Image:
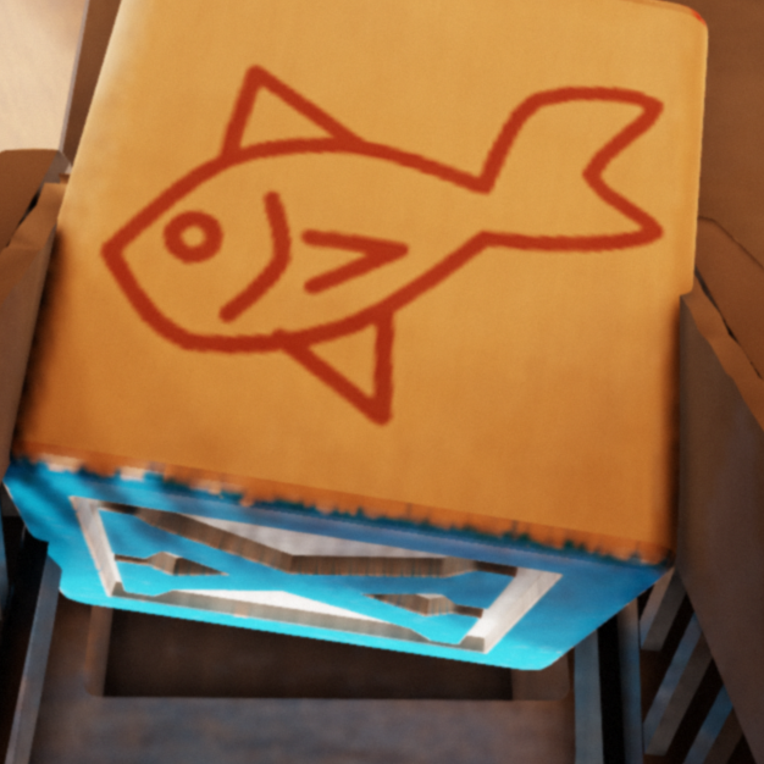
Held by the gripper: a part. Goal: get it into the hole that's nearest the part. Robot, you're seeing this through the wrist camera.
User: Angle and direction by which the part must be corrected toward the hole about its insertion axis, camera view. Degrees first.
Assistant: 8° counterclockwise
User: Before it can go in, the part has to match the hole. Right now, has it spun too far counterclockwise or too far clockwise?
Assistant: clockwise
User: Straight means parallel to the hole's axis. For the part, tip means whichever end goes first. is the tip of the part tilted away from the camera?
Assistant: yes
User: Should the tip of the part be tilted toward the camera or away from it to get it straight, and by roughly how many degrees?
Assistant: Toward the camera, 12°
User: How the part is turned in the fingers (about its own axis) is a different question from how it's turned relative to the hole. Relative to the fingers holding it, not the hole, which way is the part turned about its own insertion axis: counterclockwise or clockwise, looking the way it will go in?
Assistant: Clockwise
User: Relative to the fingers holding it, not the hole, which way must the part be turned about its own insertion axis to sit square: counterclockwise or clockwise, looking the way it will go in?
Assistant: Counterclockwise
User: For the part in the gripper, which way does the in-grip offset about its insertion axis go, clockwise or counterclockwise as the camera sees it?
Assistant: clockwise
